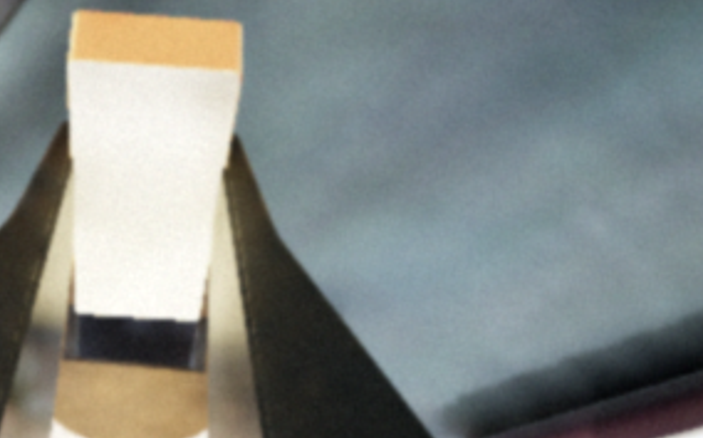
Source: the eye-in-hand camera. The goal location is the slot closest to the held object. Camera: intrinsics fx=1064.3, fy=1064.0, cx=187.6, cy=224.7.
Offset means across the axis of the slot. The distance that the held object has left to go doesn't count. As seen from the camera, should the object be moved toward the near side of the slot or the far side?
far

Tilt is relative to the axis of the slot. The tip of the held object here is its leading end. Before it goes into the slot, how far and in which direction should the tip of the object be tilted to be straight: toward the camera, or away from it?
2° toward the camera

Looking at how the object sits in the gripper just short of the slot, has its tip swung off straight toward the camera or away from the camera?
Its tip has swung 2° away from the camera.
